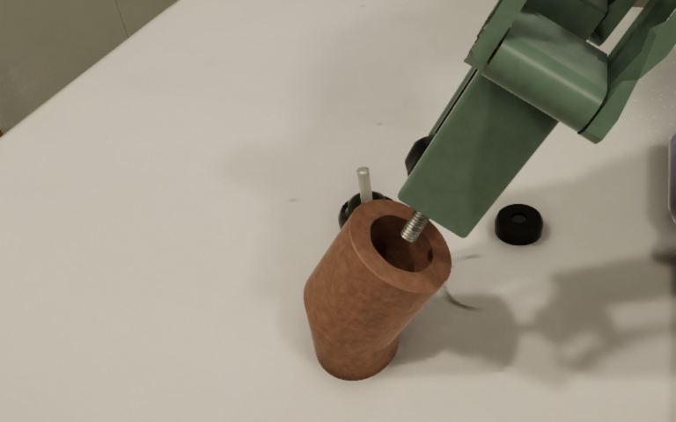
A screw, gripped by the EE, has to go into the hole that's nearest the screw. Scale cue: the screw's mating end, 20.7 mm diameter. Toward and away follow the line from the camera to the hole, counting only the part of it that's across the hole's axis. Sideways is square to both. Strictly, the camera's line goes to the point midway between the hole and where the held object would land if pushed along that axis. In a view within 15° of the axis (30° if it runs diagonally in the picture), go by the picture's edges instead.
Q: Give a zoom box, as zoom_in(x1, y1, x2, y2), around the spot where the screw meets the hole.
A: zoom_in(350, 170, 490, 310)
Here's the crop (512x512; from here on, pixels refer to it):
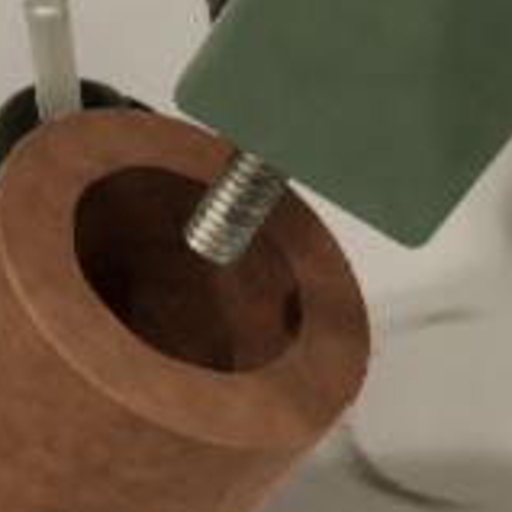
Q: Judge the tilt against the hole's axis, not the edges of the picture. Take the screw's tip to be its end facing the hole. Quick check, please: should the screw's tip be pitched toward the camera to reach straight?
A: No
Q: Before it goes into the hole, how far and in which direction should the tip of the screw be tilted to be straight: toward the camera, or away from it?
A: 6° away from the camera
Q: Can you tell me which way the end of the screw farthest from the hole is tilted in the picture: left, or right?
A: Left
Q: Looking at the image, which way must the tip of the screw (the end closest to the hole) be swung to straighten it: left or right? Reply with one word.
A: left
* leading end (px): [212, 240]
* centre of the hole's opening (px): [188, 266]
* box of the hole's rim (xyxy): [73, 165, 301, 373]
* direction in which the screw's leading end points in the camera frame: [-0.39, 0.72, 0.58]
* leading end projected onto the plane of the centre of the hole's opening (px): [191, 267]
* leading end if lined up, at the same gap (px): [209, 239]
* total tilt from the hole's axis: 7°
